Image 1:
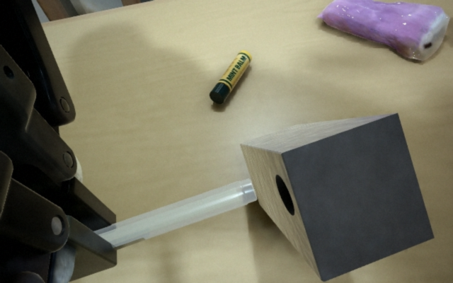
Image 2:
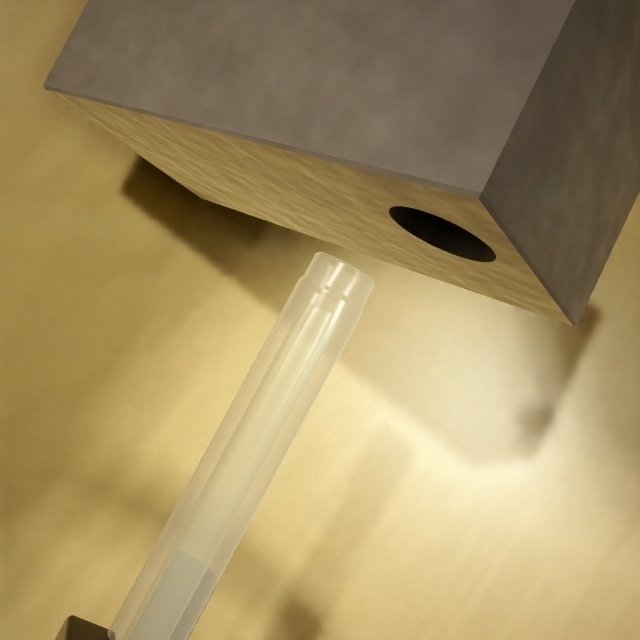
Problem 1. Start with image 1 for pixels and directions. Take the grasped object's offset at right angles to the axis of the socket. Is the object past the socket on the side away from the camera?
Yes
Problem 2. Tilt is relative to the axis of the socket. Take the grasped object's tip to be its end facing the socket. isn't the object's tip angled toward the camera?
yes
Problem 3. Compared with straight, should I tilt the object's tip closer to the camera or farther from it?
Farther from the camera.
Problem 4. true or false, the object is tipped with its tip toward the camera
true
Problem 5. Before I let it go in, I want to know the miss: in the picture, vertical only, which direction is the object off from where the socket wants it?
Up
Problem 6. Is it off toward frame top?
Yes
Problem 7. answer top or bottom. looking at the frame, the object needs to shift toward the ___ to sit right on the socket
bottom
